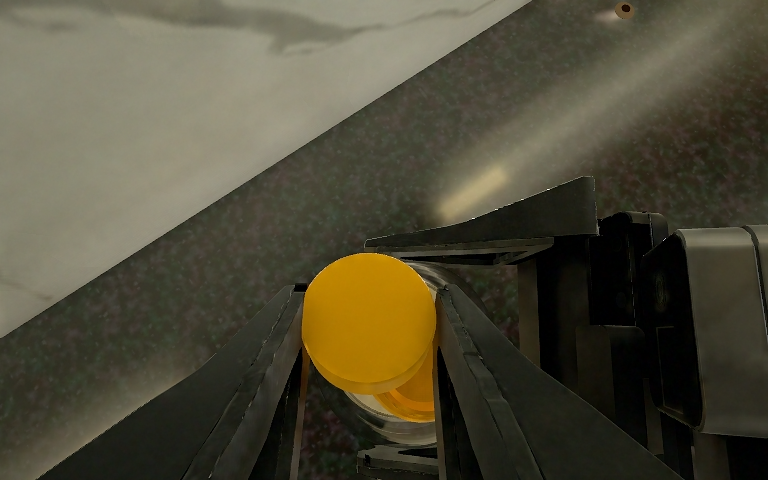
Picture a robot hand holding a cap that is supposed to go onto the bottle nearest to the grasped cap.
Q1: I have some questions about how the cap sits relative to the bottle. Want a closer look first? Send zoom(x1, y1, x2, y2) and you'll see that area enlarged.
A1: zoom(160, 80, 560, 480)
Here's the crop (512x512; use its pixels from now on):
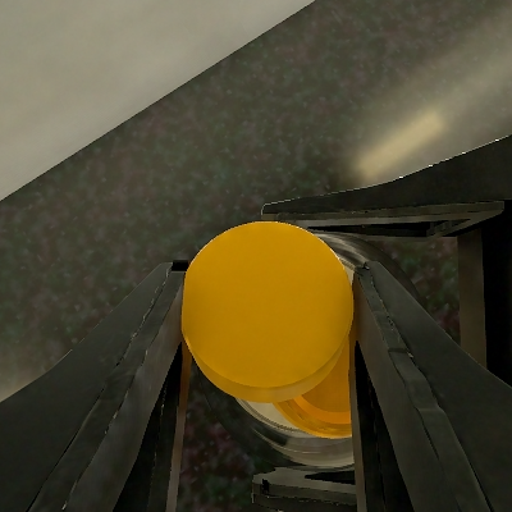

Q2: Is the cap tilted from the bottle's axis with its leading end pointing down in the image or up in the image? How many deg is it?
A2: 15 degrees down

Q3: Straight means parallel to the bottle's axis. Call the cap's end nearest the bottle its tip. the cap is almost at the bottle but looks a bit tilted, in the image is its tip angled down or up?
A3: its tip is angled down.

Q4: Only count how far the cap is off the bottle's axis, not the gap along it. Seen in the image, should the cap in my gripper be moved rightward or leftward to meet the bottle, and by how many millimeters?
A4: Rightward, 13.8 mm

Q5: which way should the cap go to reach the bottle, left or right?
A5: right

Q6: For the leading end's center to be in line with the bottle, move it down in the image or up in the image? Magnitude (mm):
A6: 7.9 mm down

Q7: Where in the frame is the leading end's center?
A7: [267, 319]

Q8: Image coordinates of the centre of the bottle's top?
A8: [340, 362]

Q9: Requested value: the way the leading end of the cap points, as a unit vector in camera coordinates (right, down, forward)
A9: [-0.02, 0.45, 0.89]

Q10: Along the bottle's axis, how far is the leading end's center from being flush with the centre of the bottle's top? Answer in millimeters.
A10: Can't tell exactly from nearly end-on: about 0 to 8 mm. A side view would settle it.

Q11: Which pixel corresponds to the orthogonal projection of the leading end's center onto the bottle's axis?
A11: [343, 364]

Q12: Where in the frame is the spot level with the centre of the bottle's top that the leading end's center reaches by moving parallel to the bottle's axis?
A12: [267, 319]

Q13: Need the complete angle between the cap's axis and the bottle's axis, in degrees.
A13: 15

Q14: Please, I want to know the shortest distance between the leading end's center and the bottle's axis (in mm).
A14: 15.9
